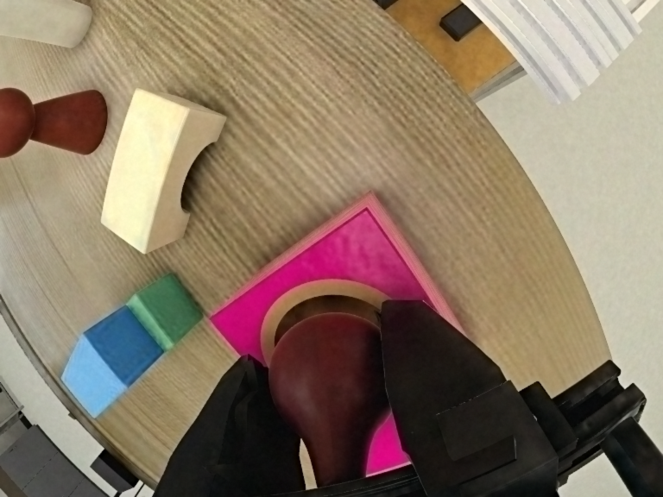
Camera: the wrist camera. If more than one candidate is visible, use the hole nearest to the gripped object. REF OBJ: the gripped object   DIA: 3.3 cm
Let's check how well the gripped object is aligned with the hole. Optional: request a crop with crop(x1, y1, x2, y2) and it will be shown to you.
crop(160, 177, 480, 497)
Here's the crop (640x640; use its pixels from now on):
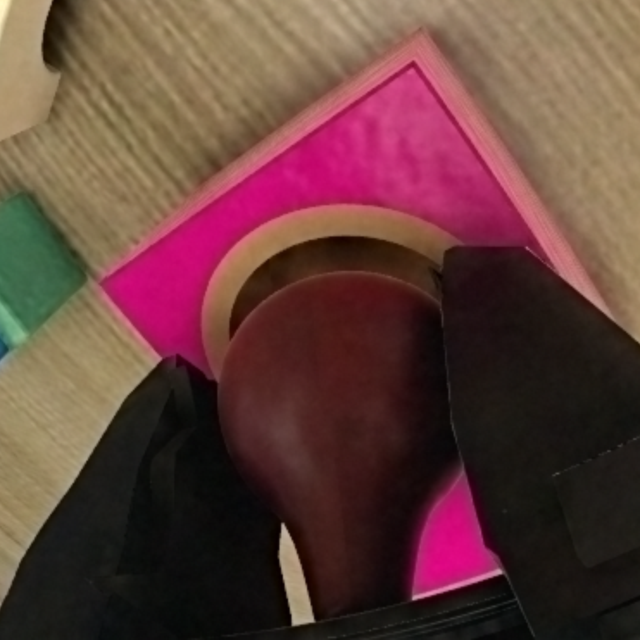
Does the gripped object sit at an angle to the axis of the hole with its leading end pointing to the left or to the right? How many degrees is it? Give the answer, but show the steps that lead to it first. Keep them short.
Leading end at x=347, y=351
30 mm back along its center line: x=358, y=544
If it were straight, that would be at x=304, y=520
The difference has a component of 59.7 px to the right
At about 10.09 px/mm, that's 59.7 / 10.09 = 5.9 mm
Its rear end leans asin(5.9 / 30) = 11° that way, so its leading end points to the left
Final answer: 11 degrees left
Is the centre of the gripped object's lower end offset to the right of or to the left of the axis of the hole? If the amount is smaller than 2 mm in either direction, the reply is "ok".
ok
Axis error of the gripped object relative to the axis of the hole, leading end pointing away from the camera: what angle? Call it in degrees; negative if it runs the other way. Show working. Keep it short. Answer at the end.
If it were straight, the gripped object would be seen about 36° from end-on
It's seen about 43° from end-on
Its rear end leans 43 - 36 = 7° further from the camera, so its leading end points nearer to the camera
Final answer: -7
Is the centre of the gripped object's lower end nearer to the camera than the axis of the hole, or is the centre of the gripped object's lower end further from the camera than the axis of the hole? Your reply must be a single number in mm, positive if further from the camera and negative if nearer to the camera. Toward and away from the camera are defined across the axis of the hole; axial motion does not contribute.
-3.1
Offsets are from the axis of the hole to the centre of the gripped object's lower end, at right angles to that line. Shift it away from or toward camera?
Away
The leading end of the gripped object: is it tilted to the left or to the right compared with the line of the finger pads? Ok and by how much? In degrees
0 degrees
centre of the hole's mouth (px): x=354, y=353
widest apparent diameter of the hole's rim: 259 px
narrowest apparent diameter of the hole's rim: 208 px
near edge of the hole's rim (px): x=382, y=239
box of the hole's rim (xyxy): [229, 235, 486, 446]
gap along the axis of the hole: 4.2 mm
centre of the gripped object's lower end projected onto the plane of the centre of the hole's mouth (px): x=352, y=335
